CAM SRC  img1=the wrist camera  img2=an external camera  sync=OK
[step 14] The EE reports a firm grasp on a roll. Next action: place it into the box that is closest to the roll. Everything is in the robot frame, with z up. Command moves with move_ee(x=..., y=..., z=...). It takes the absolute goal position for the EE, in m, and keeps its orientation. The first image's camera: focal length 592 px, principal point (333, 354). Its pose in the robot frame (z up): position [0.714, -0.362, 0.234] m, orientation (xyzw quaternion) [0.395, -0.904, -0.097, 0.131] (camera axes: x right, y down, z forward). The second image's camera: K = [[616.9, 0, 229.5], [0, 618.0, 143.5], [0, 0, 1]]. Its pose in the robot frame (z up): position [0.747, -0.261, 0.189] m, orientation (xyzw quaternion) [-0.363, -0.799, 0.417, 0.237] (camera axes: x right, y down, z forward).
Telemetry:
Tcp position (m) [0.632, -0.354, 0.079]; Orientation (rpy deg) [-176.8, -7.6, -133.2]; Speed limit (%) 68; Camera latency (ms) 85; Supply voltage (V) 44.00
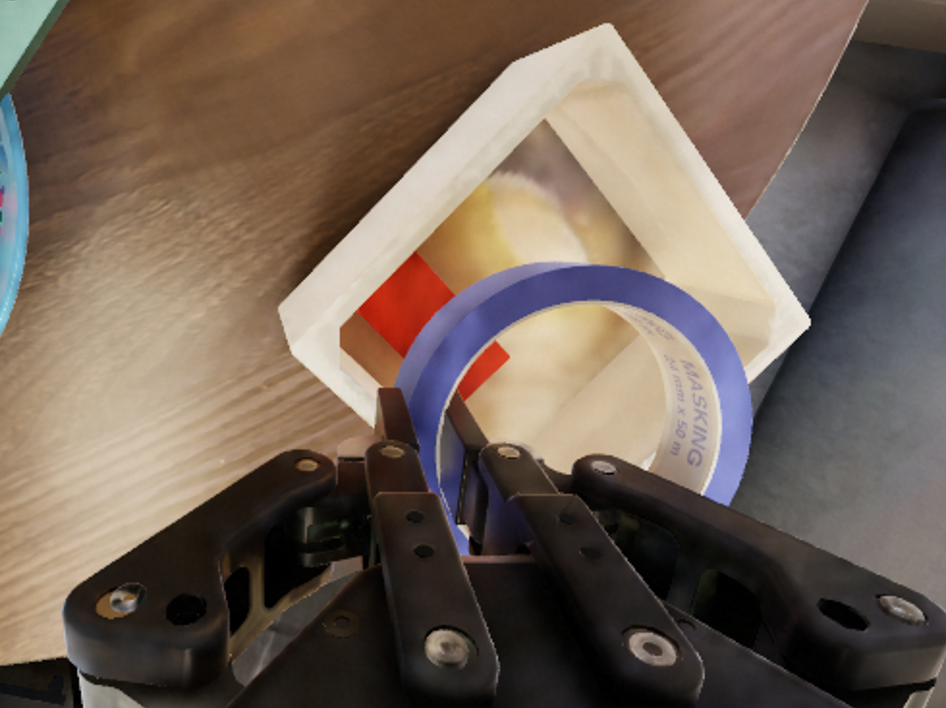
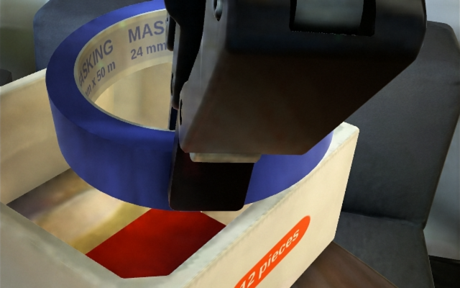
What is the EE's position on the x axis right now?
0.632 m
